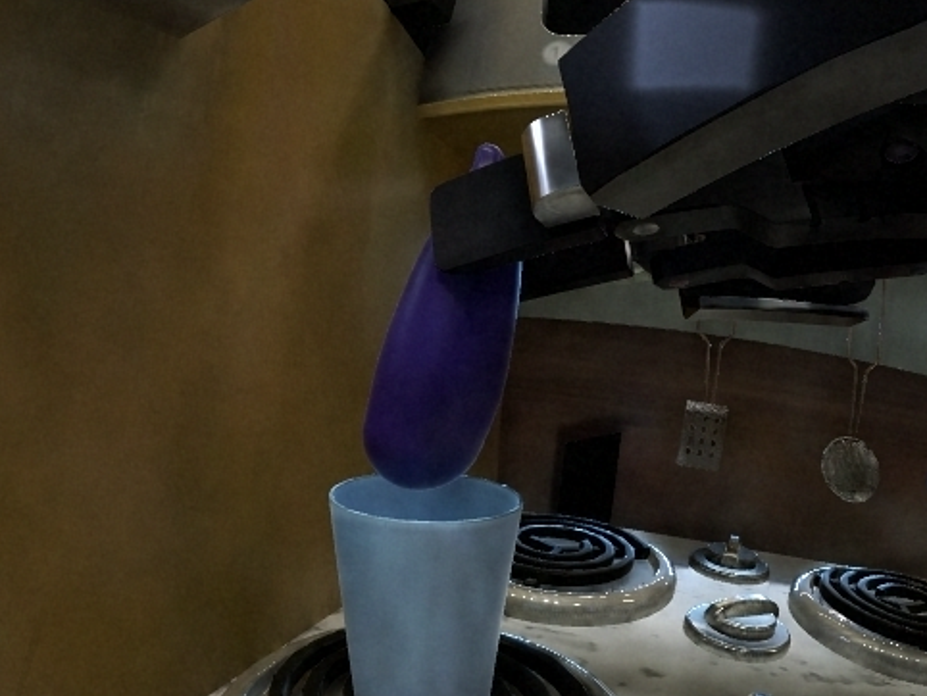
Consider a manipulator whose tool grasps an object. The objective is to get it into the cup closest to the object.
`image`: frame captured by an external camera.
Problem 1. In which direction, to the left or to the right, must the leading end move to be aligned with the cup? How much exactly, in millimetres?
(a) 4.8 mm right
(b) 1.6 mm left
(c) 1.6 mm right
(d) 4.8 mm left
a

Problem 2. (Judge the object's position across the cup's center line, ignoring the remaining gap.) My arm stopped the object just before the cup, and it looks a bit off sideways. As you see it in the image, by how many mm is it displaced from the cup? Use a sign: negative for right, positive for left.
+4.8 mm

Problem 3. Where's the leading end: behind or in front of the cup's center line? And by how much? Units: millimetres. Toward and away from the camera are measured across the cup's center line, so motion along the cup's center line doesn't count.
Behind, 3.3 mm

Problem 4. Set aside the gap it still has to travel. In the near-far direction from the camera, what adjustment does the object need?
Move it nearer the camera.

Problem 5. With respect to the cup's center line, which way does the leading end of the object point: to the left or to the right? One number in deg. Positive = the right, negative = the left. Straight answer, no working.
-11

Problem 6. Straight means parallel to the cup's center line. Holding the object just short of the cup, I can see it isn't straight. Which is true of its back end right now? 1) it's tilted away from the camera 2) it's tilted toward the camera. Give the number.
2
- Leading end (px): (407, 486)
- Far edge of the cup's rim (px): (426, 472)
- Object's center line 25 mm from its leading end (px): (431, 391)

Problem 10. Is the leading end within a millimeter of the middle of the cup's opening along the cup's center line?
Yes
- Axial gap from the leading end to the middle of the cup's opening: 0.6 mm
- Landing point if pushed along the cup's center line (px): (407, 489)
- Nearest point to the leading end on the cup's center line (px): (426, 490)
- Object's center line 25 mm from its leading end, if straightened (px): (411, 387)
